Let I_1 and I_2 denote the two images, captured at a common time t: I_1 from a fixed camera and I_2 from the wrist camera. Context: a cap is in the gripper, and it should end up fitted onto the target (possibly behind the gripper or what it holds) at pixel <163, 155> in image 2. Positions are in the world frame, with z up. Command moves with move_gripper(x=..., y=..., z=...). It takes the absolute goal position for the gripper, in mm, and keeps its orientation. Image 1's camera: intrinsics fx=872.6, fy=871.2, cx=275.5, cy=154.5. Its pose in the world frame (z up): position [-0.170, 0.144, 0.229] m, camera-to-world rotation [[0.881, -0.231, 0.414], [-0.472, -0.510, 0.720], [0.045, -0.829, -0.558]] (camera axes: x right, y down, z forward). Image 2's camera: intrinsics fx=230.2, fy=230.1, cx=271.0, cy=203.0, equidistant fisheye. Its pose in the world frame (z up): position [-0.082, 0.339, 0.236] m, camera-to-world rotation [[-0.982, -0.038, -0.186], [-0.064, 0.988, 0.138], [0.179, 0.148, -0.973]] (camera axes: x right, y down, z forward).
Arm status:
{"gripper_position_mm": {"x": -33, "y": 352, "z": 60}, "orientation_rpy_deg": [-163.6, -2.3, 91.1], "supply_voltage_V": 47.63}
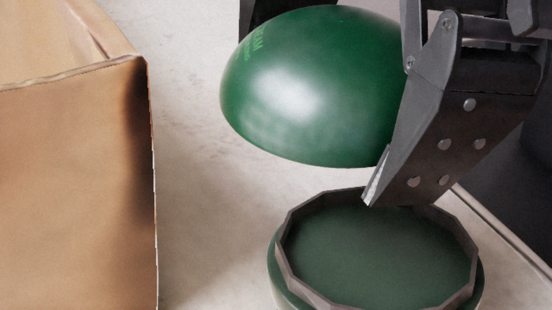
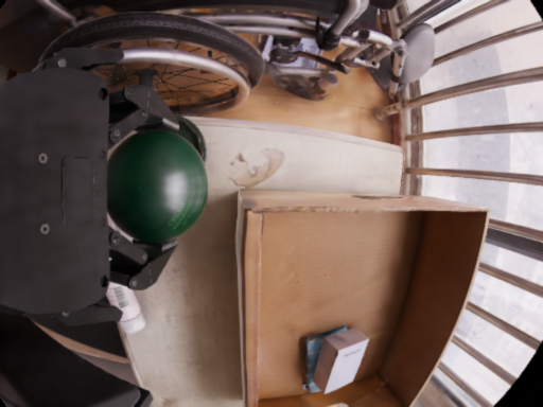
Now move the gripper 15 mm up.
move_gripper(x=-33, y=352, z=75)
